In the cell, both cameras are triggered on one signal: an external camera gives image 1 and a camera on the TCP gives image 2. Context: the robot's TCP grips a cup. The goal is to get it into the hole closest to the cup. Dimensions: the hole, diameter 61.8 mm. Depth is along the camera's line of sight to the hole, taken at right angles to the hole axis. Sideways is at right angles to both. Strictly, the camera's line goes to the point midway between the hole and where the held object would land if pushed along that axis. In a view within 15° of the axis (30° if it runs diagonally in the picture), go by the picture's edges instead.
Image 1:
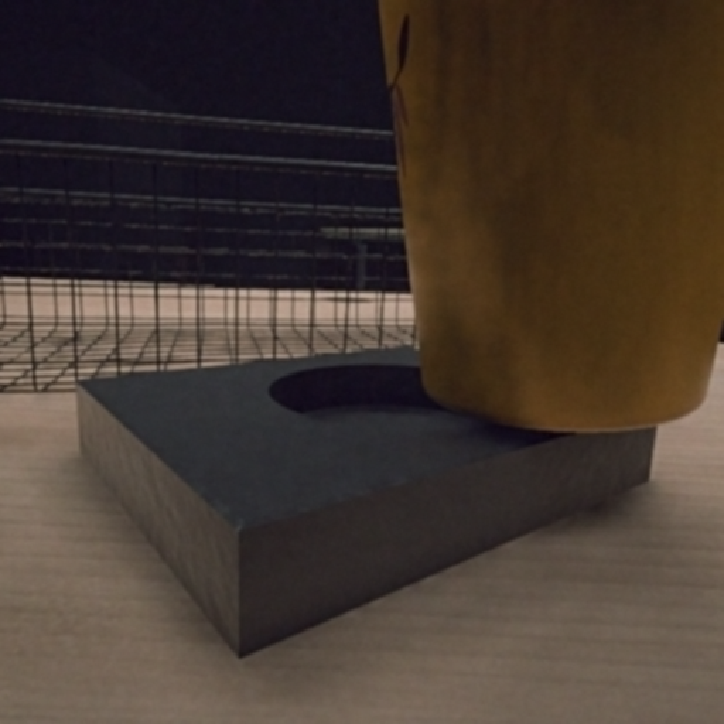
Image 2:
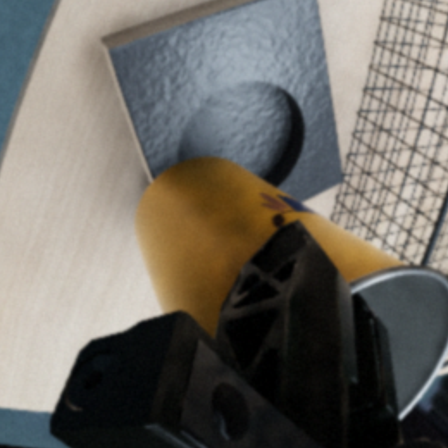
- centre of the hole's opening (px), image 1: (395, 390)
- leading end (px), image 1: (554, 392)
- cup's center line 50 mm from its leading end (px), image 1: (562, 160)
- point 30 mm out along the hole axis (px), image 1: (401, 267)
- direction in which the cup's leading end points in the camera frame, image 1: [0.04, 0.98, 0.21]
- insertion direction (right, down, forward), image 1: [-0.04, 0.98, 0.20]
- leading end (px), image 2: (197, 215)
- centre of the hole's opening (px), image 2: (244, 147)
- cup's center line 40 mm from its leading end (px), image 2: (236, 264)
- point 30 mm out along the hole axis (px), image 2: (276, 179)
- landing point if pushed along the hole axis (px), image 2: (194, 211)
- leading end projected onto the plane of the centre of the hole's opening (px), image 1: (552, 408)
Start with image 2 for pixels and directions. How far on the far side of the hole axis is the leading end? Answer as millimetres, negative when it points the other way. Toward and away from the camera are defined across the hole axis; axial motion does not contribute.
10.6
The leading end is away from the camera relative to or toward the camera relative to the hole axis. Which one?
away
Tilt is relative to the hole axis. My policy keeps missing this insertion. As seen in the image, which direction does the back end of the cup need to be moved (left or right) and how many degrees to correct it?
Left, 3 degrees
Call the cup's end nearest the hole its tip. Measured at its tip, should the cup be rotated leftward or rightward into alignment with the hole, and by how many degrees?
Rightward, 3°
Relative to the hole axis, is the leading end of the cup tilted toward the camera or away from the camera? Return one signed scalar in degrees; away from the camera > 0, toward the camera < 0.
3
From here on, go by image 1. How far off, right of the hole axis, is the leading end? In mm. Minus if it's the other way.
36.7
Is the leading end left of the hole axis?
no
